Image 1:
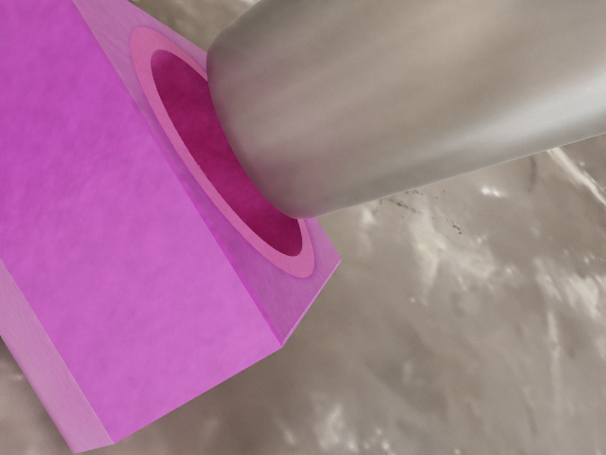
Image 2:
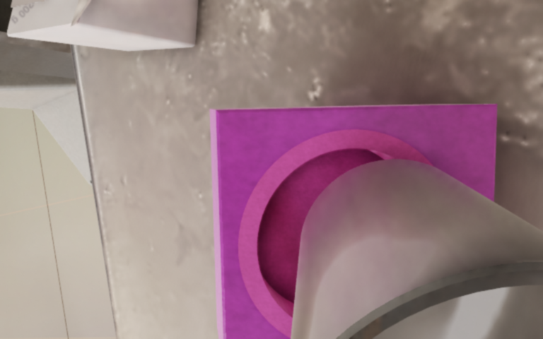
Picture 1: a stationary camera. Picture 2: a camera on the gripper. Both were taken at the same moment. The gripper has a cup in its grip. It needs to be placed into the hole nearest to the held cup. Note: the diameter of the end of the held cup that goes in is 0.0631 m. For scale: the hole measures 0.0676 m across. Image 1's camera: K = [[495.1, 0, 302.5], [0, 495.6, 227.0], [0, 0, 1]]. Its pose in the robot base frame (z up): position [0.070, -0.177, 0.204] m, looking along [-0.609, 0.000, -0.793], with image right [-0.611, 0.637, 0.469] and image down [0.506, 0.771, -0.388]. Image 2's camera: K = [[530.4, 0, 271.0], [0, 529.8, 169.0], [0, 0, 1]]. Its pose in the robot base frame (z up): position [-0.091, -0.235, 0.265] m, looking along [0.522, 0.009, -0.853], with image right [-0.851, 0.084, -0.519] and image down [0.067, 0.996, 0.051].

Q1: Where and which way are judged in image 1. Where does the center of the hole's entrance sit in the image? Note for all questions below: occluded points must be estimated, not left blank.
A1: [235, 153]
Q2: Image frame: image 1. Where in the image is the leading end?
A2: [264, 130]
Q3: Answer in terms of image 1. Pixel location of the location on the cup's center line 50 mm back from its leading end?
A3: [422, 51]
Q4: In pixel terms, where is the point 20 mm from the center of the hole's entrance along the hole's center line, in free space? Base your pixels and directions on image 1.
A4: [293, 113]
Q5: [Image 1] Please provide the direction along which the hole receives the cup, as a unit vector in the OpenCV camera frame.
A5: [-0.83, 0.52, 0.21]
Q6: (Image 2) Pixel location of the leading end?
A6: [387, 239]
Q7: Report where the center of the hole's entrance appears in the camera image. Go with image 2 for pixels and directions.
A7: [351, 243]
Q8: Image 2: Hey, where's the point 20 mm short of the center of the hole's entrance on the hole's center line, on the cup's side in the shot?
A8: [370, 259]
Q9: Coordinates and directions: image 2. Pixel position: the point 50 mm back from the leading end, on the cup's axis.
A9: [428, 323]
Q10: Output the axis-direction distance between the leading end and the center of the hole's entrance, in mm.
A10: 8.8 mm
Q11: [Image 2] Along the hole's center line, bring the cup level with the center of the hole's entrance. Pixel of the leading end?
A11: [377, 233]
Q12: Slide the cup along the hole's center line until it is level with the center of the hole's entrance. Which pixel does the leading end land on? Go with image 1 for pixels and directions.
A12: [240, 147]
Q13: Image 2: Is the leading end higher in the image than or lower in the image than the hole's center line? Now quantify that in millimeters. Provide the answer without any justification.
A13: higher, 3.2 mm
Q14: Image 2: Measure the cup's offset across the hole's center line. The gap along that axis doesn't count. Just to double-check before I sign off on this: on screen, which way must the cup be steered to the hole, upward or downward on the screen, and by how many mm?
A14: Downward, 3.2 mm
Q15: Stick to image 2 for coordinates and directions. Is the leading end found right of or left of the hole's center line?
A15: right
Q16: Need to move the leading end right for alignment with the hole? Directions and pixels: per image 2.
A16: no
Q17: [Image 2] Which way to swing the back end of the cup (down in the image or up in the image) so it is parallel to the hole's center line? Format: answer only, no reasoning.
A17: up
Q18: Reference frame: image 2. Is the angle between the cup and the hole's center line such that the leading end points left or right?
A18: right
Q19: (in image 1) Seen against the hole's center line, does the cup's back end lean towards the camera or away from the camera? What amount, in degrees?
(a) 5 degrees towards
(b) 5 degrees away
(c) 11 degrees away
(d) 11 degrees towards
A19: d
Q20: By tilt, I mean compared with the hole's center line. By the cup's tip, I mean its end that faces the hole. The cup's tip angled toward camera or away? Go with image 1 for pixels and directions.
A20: away
